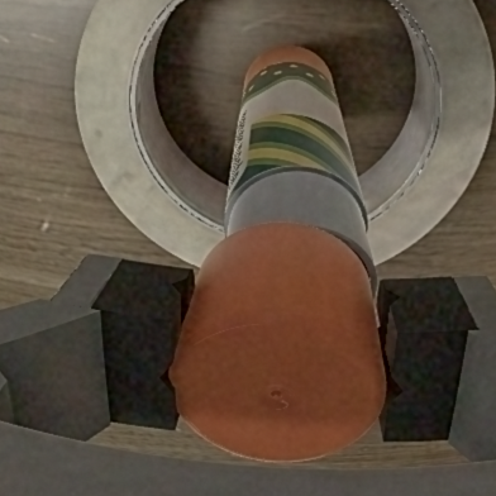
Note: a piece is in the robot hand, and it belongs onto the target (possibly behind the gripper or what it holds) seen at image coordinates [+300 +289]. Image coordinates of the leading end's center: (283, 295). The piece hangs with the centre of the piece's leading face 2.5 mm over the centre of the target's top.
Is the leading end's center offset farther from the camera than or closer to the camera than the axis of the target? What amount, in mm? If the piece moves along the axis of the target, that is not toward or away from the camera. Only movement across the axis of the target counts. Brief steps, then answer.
Leading end at (283, 295), target at (300, 289)
Gap along the axis ≈ 2.5 mm
Pushed straight on, it lands at (283, 286)
Its miss has a component of 3.7 px closer to the camera
Scale that way ≈ 4.81 px/mm
Offset = 3.7 / 4.81 = 0.8 mm
Final answer: Closer, 0.8 mm
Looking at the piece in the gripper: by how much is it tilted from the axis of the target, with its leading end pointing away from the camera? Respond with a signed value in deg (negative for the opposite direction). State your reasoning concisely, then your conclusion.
Leading end at (283, 295)
20 mm back along its center line: (277, 377)
If it were straight, that would be at (285, 387)
The difference has a component of 10.0 px closer to the camera
At about 5.07 px/mm, that's 10.0 / 5.07 = 2.0 mm
Its tail end leans asin(2.0 / 20) = 6° that way, so its leading end points farther from the camera
Final answer: 6
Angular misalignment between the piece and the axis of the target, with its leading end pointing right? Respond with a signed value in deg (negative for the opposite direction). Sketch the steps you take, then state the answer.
Leading end at (283, 295)
20 mm back along its center line: (277, 377)
If it were straight, that would be at (285, 387)
The difference has a component of 7.4 px left
At about 8.01 px/mm, that's 7.4 / 8.01 = 0.9 mm
Its tail end leans asin(0.9 / 20) = 3° that way, so its leading end points right
Final answer: 3
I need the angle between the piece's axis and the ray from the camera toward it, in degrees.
33 deg
